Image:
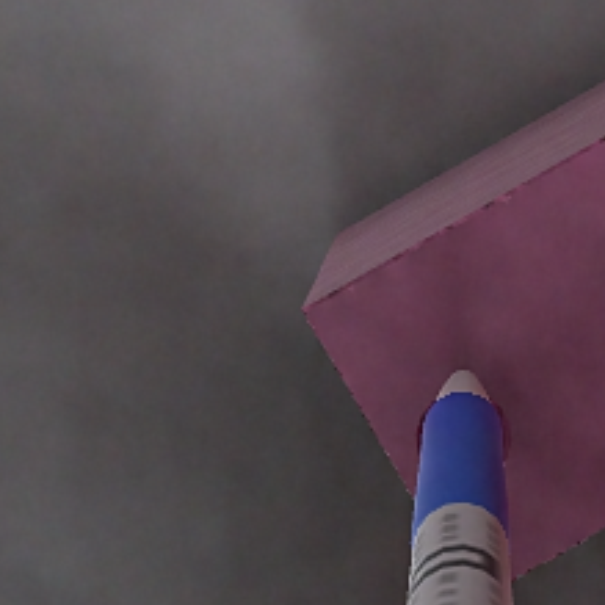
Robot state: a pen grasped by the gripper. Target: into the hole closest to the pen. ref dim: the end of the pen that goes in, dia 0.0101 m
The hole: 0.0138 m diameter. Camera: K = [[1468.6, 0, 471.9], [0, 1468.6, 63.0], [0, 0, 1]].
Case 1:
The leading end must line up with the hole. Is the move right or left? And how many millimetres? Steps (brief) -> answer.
Leading end at [463, 384], hole at [463, 437]
Gap along the axis ≈ 3.0 mm
Pushed straight in, it lands at [463, 378]
Its miss has a component of 0.1 px left
Scale that way ≈ 6.87 px/mm
Offset = 0.1 / 6.87 = 0.0 mm
Answer: 0.0 mm
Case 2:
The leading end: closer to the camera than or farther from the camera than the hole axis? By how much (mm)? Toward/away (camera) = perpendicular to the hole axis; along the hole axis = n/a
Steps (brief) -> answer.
Leading end at [463, 384], hole at [463, 437]
Gap along the axis ≈ 3.0 mm
Pushed straight in, it lands at [463, 378]
Its miss has a component of 59.0 px closer to the camera
Scale that way ≈ 6.76 px/mm
Offset = 59.0 / 6.76 = 8.7 mm
Answer: closer, 8.7 mm
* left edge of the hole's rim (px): [415, 438]
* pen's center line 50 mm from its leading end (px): [461, 510]
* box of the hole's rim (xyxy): [415, 390, 511, 484]
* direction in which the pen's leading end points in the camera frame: [0.00, -0.06, 1.00]
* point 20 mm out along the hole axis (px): [464, 485]
